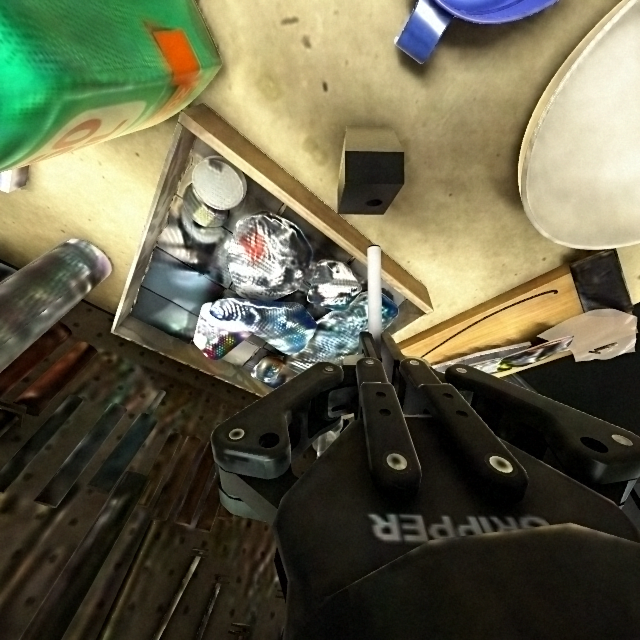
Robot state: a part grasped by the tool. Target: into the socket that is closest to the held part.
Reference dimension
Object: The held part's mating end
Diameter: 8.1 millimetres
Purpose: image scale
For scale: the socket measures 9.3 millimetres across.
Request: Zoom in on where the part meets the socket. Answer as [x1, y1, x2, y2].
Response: [320, 150, 480, 310]
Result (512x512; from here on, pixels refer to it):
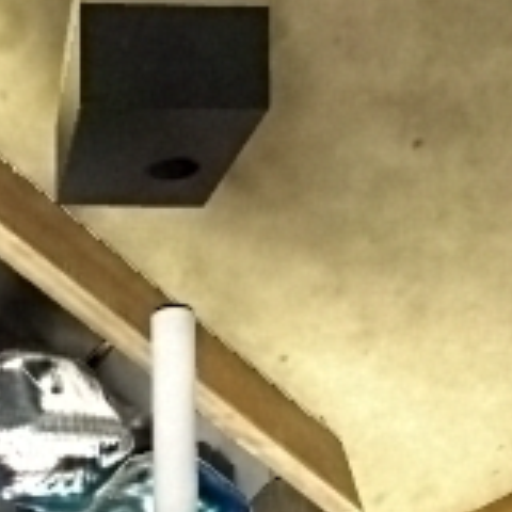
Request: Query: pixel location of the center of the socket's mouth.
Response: (173, 169)
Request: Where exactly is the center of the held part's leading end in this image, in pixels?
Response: (172, 310)
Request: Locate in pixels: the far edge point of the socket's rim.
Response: (173, 179)
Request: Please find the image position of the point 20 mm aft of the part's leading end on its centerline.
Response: (174, 410)
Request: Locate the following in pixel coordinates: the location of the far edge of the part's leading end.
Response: (173, 318)
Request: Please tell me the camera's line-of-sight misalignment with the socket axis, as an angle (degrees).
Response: 66.7
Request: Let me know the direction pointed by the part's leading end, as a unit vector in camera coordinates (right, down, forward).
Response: [0.02, -0.99, 0.14]
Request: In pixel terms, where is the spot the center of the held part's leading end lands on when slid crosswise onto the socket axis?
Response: (173, 313)
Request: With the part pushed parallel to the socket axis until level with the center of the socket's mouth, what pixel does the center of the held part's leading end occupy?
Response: (172, 165)
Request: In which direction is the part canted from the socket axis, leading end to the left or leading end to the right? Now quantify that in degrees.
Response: 0.5° left
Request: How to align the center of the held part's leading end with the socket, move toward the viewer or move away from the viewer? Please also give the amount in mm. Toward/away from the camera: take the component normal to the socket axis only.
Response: 2.0 mm away
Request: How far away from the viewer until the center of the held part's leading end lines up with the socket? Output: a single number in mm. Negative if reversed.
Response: 2.0
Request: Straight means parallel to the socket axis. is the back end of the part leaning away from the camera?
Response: no
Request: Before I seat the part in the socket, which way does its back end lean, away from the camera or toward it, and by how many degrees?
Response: Toward the camera, by 7.6 degrees.
